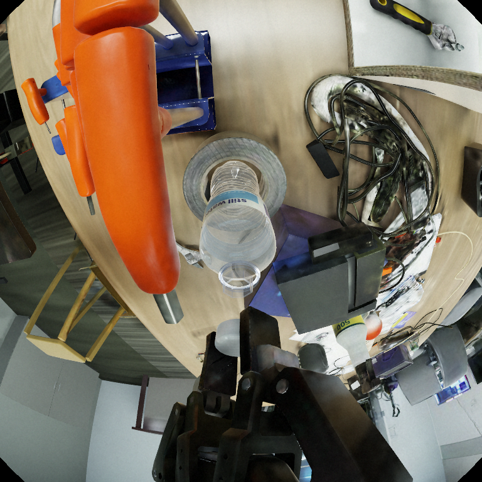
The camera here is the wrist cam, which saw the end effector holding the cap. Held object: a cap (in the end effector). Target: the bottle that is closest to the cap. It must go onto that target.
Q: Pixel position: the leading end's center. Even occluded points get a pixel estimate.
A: x=239, y=331
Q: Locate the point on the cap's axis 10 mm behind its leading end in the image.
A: x=239, y=346
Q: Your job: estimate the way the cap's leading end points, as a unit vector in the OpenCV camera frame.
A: [0.01, -0.58, 0.82]
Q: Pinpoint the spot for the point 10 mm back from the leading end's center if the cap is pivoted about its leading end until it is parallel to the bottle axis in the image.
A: x=240, y=346
